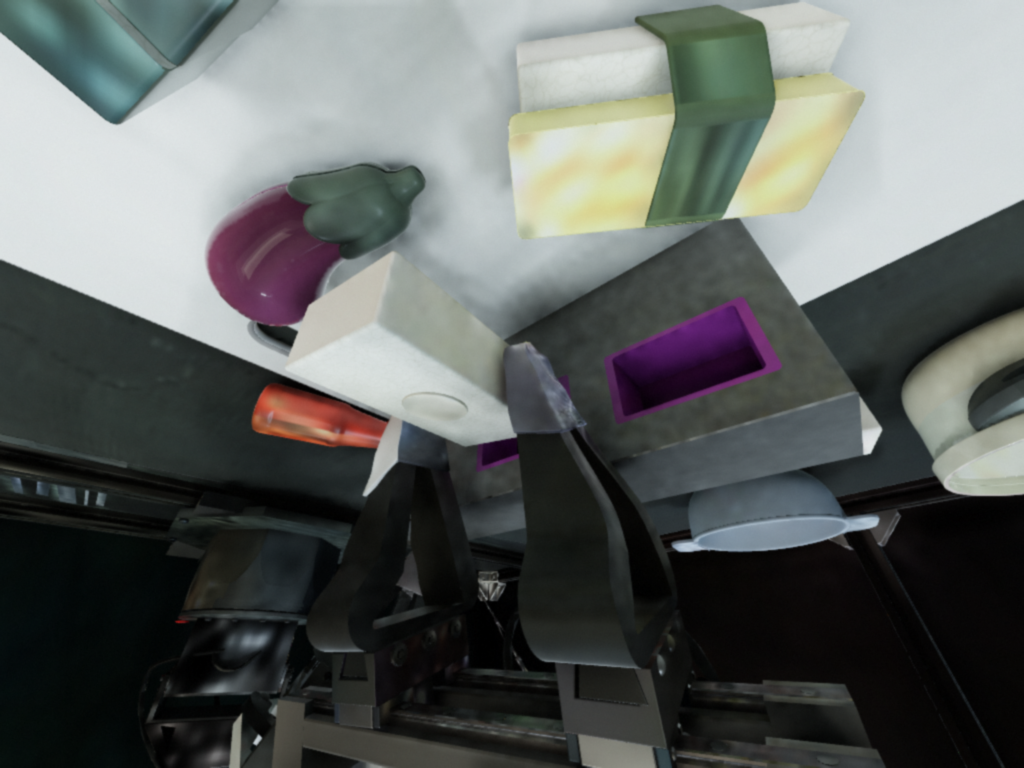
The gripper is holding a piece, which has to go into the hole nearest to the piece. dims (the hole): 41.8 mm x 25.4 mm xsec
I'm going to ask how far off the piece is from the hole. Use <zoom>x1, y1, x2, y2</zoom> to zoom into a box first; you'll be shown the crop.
<zoom>300, 170, 720, 590</zoom>
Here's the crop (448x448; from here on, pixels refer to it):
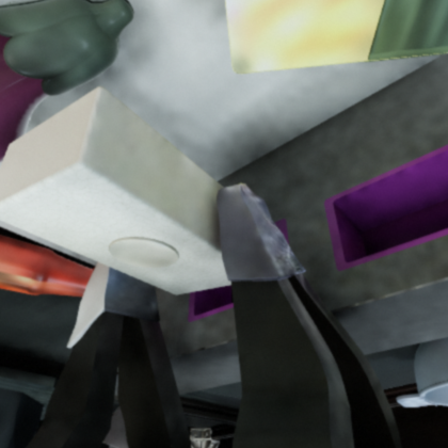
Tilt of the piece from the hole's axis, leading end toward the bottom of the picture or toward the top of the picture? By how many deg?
Up, 1 degree
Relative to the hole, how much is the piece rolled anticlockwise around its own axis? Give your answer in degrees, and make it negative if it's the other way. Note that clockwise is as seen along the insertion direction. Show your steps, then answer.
Across its leading end, its midline runs from (217, 288) to (220, 232)
Matched to the hole, that would run from (220, 287) to (217, 233)
So it's rolled about 7° clockwise
Answer: -7
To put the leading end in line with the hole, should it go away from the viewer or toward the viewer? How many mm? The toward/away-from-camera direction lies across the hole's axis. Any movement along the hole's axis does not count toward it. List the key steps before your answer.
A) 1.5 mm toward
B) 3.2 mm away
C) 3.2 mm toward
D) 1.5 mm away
Leading end at (219, 259), hole at (235, 271)
Gap along the axis ≈ 11.6 mm
Pushed straight in, it lands at (238, 272)
Its miss has a component of 2.8 px toward the viewer
Scale that way ≈ 1.81 px/mm
Offset = 2.8 / 1.81 = 1.5 mm
Answer: D
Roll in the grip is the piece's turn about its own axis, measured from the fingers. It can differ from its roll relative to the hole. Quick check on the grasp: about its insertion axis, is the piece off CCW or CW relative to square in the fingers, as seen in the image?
CW
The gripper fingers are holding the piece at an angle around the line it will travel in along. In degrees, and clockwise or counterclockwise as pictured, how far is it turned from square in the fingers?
7 degrees, clockwise
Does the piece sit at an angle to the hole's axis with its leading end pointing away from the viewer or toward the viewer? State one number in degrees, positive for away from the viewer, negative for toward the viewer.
+7
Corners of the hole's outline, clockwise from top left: (196, 260), (279, 224), (285, 284), (193, 316)
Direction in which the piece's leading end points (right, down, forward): [0.57, 0.40, 0.72]
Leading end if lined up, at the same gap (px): (216, 258)
